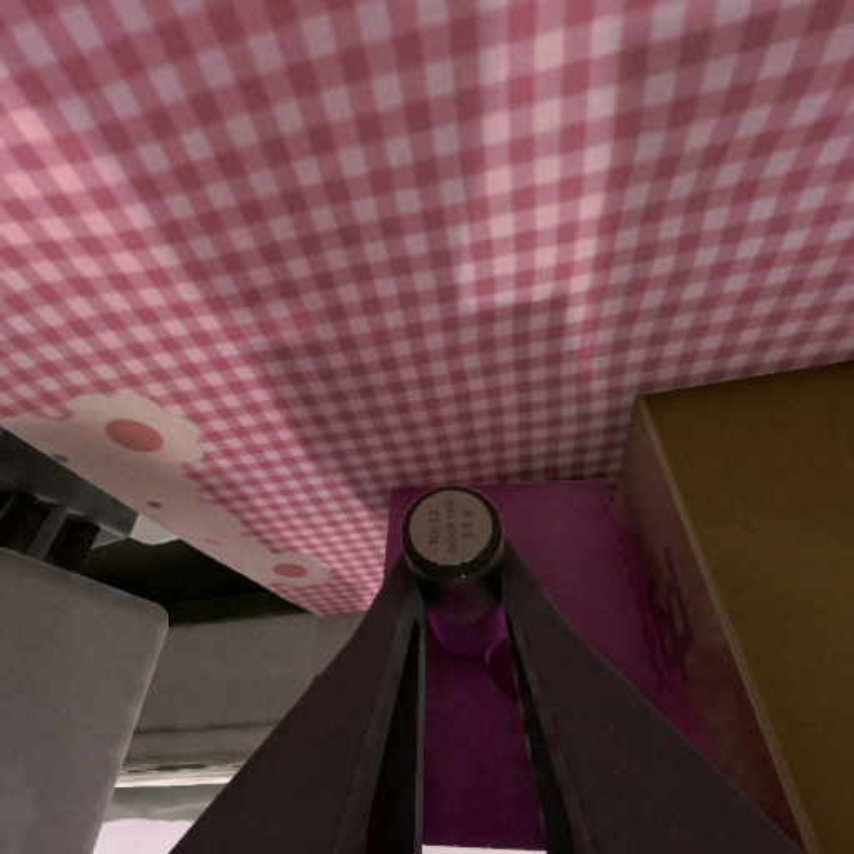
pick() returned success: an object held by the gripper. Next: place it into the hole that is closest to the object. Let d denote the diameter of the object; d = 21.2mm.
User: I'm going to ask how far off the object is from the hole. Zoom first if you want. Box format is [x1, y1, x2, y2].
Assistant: [290, 450, 660, 820]
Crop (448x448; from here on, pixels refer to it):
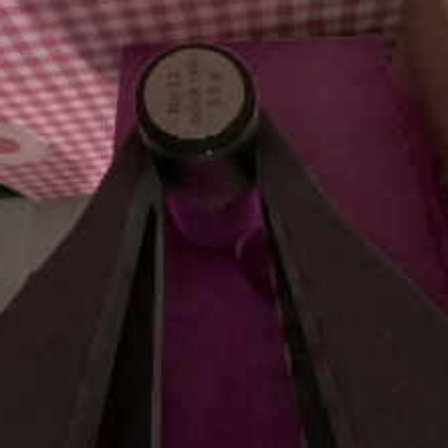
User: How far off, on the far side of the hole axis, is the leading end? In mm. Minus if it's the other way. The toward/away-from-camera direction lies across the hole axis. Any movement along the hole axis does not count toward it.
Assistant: 8
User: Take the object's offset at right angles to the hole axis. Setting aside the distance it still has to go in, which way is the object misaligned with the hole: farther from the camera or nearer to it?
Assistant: Farther
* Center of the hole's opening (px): (293, 246)
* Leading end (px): (214, 200)
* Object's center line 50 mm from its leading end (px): (195, 100)
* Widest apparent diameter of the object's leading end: 90 px
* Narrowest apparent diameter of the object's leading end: 87 px
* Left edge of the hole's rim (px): (236, 240)
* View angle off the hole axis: 14°
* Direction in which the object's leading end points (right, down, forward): [0.13, 0.66, 0.74]
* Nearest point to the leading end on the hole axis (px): (293, 244)
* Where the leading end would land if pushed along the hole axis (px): (214, 202)
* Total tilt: 2°
